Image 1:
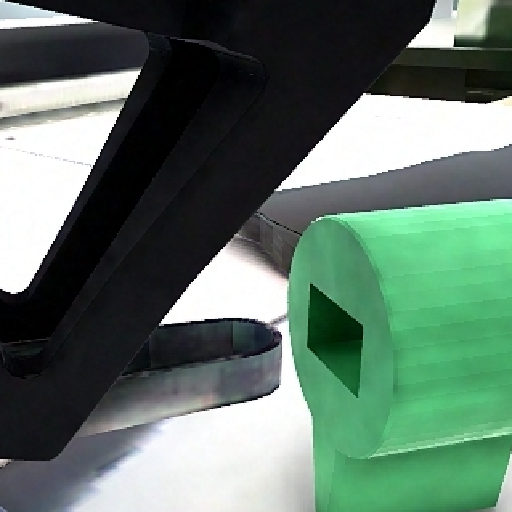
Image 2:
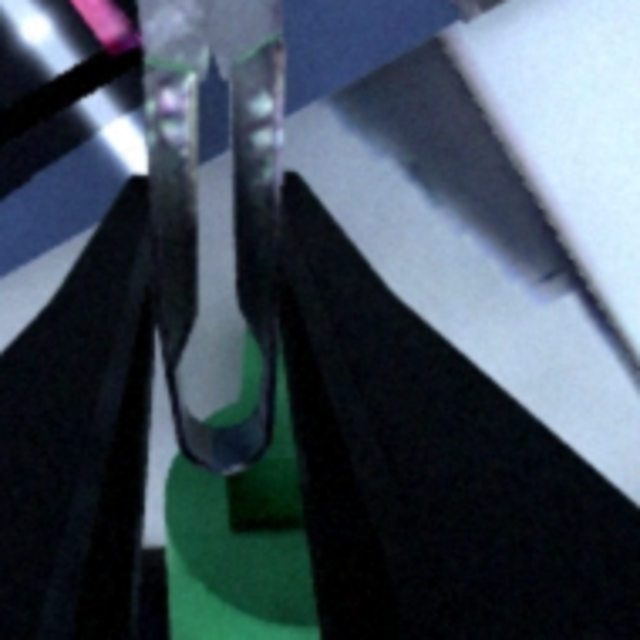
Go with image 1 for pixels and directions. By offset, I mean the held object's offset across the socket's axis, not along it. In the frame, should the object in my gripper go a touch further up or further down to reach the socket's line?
up
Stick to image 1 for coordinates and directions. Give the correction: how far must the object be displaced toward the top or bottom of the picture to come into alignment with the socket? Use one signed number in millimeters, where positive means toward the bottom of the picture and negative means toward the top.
-1.2 mm
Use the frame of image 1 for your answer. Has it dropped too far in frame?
Yes
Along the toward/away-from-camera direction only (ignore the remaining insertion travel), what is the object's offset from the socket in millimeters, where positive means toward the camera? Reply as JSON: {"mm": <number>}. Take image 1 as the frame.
{"mm": 12.5}
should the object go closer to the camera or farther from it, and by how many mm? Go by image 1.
farther from the camera, 12.5 mm
